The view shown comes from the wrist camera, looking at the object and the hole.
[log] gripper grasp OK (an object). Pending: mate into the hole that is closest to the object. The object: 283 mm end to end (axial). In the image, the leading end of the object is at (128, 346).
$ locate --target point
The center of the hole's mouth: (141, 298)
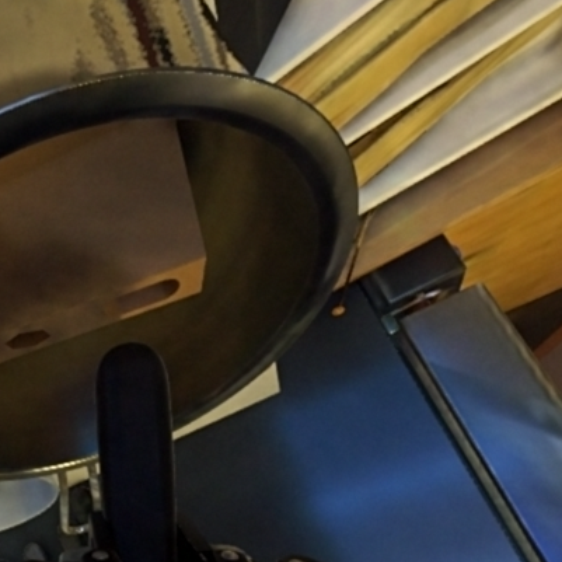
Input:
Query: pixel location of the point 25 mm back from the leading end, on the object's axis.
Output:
(132, 403)
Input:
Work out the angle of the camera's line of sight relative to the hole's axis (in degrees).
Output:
70.8
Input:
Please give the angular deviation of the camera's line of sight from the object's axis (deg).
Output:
62.3
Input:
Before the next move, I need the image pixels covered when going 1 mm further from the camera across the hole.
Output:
0.9
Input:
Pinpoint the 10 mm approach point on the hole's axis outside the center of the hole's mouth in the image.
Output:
(147, 323)
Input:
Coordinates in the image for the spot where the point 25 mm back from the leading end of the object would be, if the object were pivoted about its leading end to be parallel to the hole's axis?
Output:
(142, 405)
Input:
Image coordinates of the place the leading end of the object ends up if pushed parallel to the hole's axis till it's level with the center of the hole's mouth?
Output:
(119, 308)
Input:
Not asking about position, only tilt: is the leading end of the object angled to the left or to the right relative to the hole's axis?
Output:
right
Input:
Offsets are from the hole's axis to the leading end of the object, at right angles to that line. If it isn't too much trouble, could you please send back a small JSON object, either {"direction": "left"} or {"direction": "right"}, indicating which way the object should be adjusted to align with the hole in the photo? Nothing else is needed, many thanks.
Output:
{"direction": "right"}
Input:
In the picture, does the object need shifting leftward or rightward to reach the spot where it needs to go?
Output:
It needs shifting rightward.
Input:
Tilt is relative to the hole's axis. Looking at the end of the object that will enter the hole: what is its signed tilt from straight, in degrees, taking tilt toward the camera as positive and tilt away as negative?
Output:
-13.9°
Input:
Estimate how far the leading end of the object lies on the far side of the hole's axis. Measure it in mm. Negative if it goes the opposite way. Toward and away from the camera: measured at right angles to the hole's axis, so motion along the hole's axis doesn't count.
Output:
1.8
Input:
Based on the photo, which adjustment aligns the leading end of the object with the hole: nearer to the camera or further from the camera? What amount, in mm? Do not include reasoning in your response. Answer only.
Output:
1.8 mm nearer
